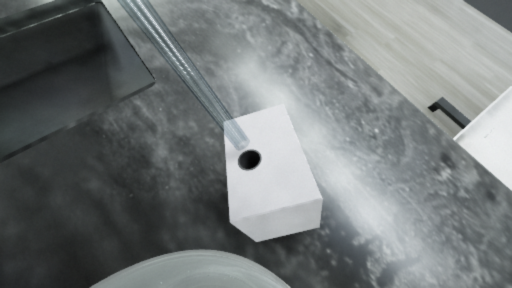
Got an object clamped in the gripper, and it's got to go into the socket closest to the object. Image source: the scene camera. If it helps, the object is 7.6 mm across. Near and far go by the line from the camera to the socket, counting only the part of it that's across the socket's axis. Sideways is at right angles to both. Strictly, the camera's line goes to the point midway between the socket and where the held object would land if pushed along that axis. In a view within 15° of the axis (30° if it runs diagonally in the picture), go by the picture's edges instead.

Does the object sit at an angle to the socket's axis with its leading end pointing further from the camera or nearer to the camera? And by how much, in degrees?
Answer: 21 degrees nearer
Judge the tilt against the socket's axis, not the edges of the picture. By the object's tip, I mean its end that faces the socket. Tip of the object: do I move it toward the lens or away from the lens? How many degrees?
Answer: Away from the lens, 21°
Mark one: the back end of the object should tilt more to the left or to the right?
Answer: right
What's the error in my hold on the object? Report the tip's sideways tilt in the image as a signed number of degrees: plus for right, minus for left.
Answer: 9°
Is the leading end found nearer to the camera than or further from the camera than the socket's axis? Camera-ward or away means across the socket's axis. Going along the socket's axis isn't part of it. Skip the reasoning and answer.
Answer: Further
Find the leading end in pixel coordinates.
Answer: [243, 145]
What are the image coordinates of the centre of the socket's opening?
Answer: [249, 159]
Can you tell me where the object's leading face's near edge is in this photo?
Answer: [244, 148]
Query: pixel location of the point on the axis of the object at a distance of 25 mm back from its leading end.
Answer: [209, 100]
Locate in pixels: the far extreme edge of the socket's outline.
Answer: [245, 152]
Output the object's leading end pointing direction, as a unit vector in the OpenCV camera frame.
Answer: [0.50, 0.71, 0.49]
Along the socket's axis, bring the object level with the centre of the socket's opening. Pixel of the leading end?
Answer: [245, 149]
